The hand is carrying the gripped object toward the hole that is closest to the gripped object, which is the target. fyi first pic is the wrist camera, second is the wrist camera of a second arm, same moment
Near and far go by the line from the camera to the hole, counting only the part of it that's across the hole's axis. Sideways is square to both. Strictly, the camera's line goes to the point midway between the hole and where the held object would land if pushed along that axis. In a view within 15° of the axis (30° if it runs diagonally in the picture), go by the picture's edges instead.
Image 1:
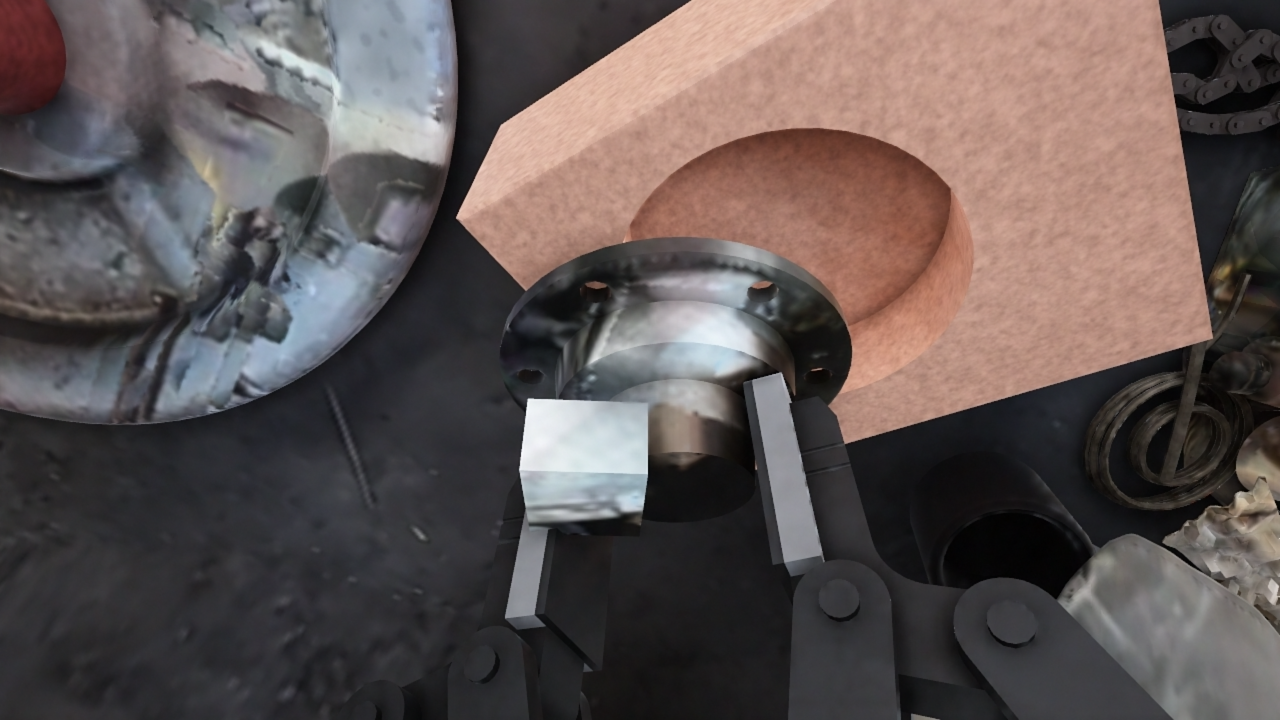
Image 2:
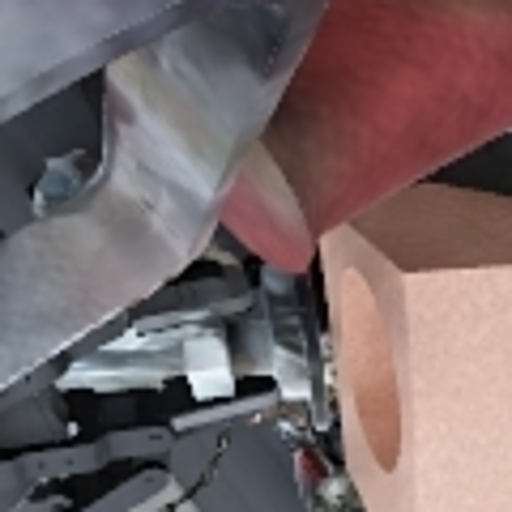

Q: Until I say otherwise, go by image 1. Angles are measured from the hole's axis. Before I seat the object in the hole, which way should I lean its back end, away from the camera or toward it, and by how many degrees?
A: Toward the camera, by 8 degrees.
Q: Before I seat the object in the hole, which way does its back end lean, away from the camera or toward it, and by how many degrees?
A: Away from the camera, by 8 degrees.
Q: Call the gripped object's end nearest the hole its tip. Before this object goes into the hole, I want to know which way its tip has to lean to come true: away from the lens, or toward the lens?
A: Away from the lens
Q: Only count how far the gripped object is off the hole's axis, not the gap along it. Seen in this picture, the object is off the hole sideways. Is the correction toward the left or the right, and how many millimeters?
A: Toward the right, 23.8 mm
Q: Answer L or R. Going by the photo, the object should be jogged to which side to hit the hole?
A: R
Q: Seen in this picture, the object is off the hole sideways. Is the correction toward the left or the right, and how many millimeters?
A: Toward the right, 23.8 mm
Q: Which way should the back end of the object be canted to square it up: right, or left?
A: It should be canted left.
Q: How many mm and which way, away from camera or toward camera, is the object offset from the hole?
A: 3.5 mm away from the camera.
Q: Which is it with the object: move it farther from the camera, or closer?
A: Move it closer to the camera, 3.5 mm.
